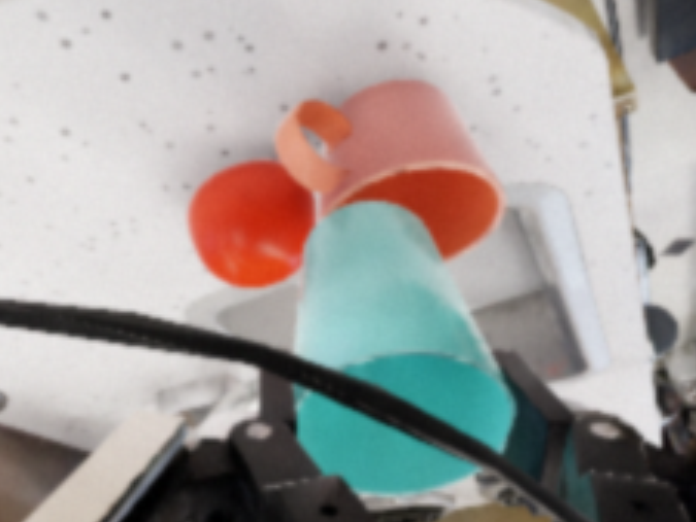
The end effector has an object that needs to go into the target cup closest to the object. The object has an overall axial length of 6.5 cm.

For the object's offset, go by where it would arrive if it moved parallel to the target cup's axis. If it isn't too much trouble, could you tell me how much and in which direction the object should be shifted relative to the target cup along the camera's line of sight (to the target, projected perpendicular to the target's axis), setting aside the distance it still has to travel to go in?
14.5 mm away from the camera
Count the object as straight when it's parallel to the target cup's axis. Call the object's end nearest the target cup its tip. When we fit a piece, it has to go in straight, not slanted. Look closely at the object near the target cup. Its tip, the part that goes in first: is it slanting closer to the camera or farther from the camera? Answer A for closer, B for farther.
B
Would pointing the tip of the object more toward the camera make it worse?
No
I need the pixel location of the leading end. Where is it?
(366, 254)
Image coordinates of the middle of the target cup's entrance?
(410, 226)
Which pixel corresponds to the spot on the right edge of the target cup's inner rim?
(499, 206)
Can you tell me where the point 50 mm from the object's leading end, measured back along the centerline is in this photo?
(389, 380)
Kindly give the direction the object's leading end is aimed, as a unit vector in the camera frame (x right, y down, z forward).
[0.02, -0.65, 0.76]
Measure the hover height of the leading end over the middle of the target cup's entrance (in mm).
15.7 mm
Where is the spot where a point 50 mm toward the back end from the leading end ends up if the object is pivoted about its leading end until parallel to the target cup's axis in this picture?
(396, 417)
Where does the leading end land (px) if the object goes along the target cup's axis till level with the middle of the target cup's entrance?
(358, 210)
